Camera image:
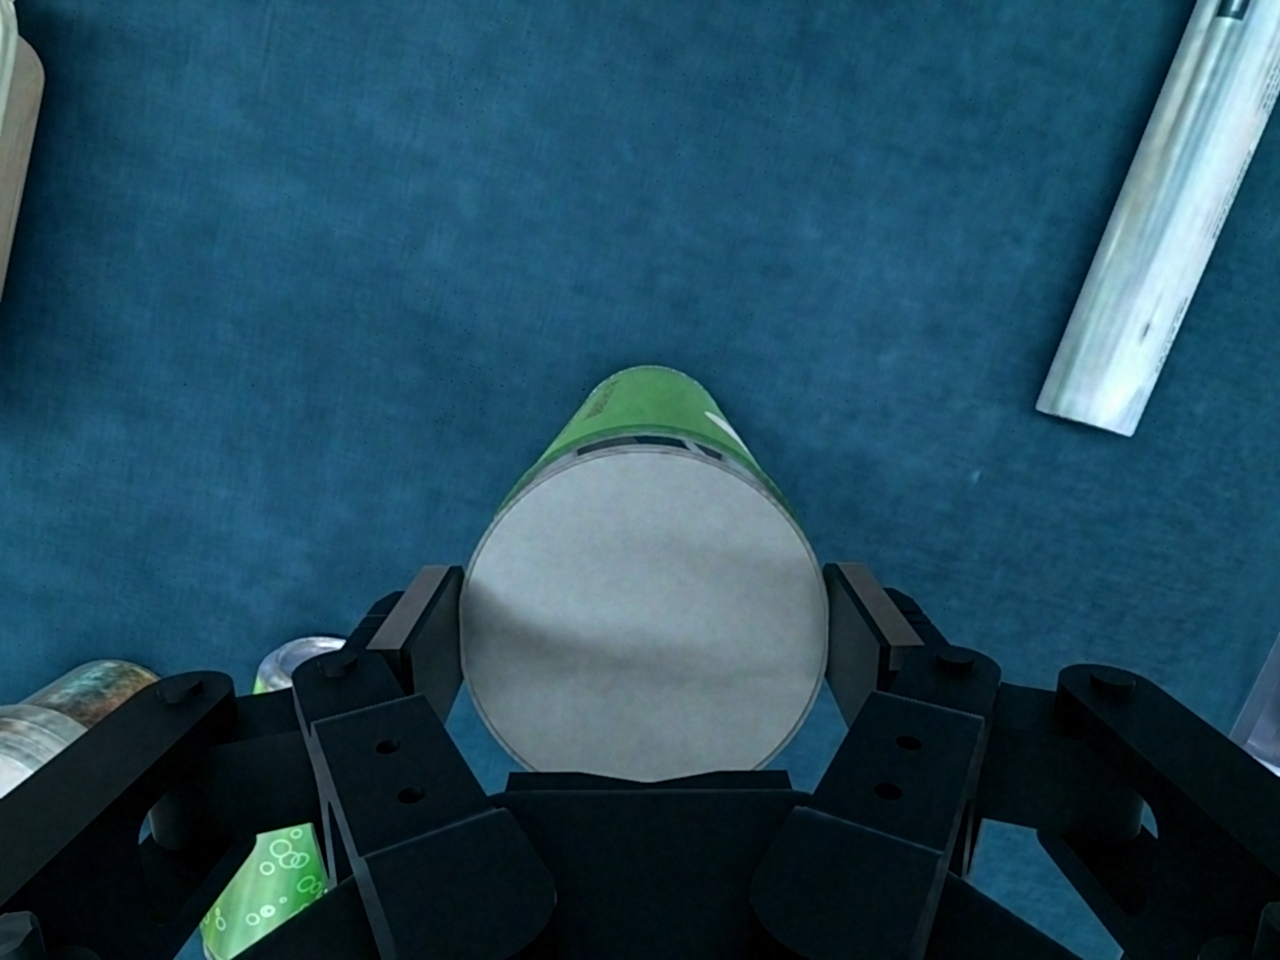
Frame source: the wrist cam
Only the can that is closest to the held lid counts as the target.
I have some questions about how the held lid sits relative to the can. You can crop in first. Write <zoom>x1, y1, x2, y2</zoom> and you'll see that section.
<zoom>410, 180, 1050, 820</zoom>
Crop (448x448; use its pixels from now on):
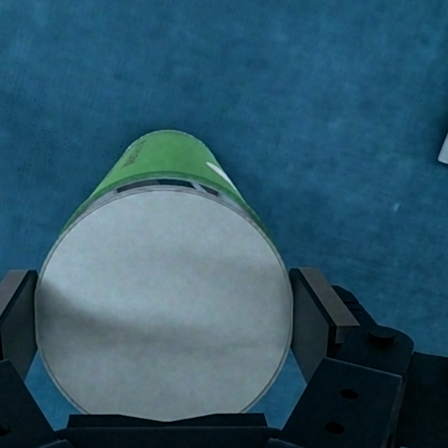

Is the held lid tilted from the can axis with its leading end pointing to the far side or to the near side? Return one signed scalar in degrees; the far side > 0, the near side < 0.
+5

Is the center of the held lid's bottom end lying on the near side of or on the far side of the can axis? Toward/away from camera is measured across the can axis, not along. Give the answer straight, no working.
far side

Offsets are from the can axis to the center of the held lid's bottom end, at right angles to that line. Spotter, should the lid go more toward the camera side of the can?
Yes

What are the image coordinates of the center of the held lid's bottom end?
(163, 310)

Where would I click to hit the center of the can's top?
(164, 291)

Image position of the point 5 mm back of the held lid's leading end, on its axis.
(163, 315)

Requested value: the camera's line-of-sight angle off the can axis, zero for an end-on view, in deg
20 degrees

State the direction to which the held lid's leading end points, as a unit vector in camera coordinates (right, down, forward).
[0.00, -0.12, 0.99]

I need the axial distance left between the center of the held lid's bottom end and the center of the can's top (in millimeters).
5.1 mm

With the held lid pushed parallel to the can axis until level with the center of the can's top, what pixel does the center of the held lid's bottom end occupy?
(163, 303)
